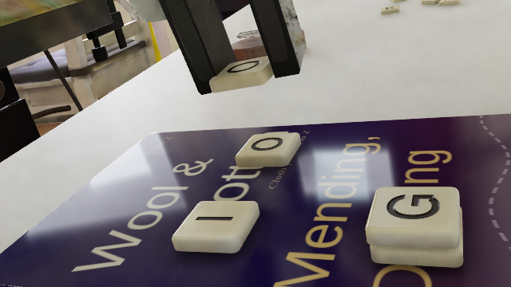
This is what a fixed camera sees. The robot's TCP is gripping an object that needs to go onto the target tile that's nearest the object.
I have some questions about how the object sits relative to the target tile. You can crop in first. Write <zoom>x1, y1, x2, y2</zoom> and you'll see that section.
<zoom>190, 40, 340, 190</zoom>
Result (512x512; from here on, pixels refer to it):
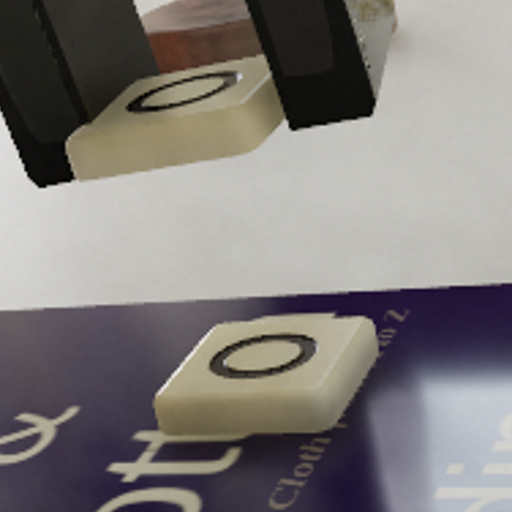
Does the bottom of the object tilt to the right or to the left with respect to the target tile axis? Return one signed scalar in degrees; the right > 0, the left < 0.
4
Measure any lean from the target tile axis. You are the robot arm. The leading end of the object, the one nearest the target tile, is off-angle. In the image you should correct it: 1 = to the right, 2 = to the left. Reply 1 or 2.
2
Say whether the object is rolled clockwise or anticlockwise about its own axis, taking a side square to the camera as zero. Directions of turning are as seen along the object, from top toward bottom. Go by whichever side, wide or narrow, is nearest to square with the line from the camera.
Clockwise
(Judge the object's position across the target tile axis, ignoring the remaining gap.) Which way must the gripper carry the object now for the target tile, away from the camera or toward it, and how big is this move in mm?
Away from the camera, 2.6 mm.
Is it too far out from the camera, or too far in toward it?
Too far in toward the camera, 2.6 mm.
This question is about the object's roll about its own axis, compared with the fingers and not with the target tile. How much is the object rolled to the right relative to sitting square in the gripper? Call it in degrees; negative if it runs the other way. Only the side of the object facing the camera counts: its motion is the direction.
-5
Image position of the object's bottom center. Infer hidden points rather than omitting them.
(196, 134)
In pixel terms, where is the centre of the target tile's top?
(264, 355)
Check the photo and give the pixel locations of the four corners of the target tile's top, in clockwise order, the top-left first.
(212, 320), (377, 312), (323, 394), (145, 399)
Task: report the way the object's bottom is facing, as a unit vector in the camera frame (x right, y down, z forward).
[0.28, 0.89, 0.37]
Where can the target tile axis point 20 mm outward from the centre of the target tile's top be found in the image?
(224, 174)
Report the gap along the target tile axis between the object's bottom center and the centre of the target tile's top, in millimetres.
25.3 mm
